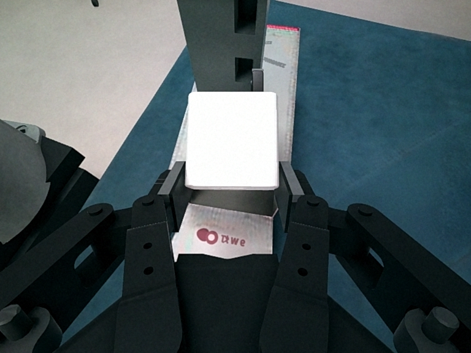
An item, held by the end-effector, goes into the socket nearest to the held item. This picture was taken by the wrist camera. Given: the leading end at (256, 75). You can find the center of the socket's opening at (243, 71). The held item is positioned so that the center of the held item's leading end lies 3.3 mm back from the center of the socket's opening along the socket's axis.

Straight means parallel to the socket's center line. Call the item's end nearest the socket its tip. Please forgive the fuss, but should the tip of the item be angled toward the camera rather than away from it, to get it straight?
No

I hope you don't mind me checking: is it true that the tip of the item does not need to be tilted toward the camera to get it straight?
Yes

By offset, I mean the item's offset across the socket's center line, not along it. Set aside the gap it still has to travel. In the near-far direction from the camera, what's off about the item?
It's too near the camera.

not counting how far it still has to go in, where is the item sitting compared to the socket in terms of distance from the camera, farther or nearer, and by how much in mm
nearer, 2 mm

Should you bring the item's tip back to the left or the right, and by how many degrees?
The right, 10°

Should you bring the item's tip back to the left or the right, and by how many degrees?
The right, 10°

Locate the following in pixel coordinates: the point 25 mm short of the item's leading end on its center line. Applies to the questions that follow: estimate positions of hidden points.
(256, 114)

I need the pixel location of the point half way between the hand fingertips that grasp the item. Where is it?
(232, 178)

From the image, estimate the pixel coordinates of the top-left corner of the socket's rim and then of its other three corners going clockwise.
(234, 57), (253, 59), (251, 83), (235, 81)

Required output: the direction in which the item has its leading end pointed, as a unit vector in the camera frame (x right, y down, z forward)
[0.01, -0.99, 0.12]

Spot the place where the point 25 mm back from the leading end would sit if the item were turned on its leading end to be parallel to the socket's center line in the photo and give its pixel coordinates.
(251, 108)

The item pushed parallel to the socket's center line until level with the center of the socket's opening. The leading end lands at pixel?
(257, 71)
